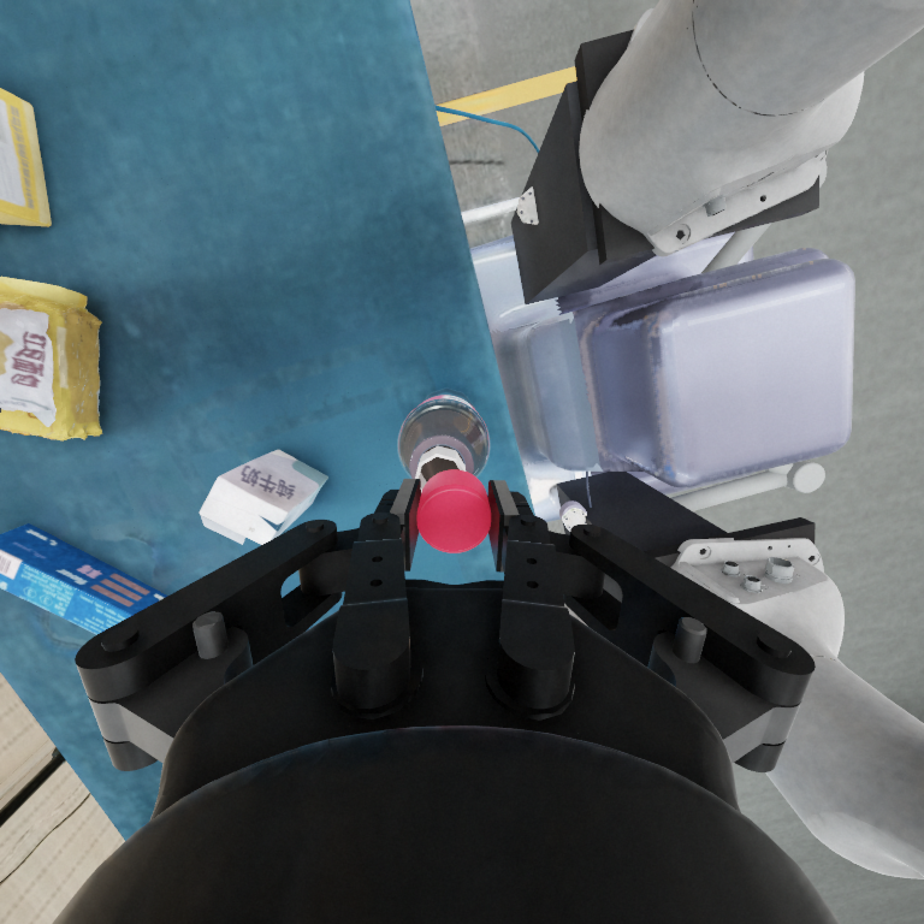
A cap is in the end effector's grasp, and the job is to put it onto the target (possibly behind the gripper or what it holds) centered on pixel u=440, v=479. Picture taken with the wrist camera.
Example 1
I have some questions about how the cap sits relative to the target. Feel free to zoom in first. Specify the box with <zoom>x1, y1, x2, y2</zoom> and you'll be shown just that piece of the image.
<zoom>380, 410, 520, 550</zoom>
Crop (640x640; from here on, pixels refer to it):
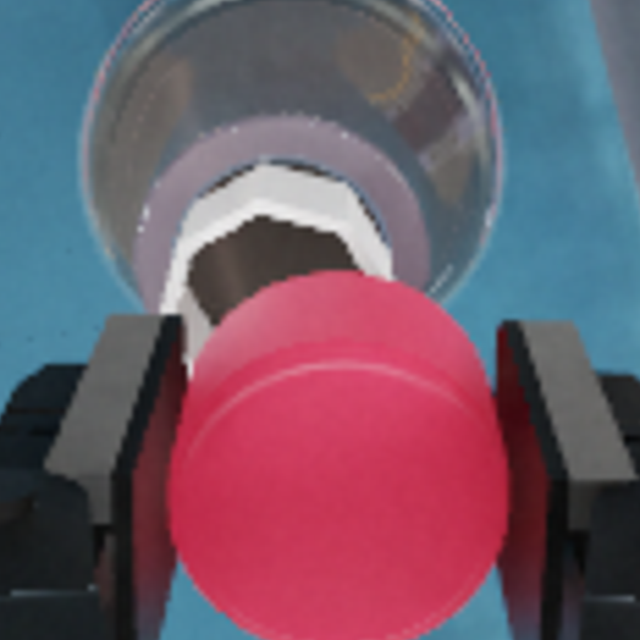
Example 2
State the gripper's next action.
Tilt the cap's rear end 2.6° towards the camera, pivoting on its leading end. Move the cap 0.0068 m left and 0.0065 m towards the camera. Then guide it straight on.
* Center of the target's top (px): [275, 315]
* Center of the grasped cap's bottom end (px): [338, 418]
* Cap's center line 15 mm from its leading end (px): [339, 484]
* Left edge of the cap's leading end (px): [184, 411]
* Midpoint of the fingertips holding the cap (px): [340, 441]
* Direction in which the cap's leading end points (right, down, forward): [-0.02, -0.29, 0.96]
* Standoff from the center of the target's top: 0.0116 m
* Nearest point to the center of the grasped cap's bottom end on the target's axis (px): [271, 351]
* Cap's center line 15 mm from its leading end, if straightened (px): [339, 477]
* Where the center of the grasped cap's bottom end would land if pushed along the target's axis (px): [338, 378]
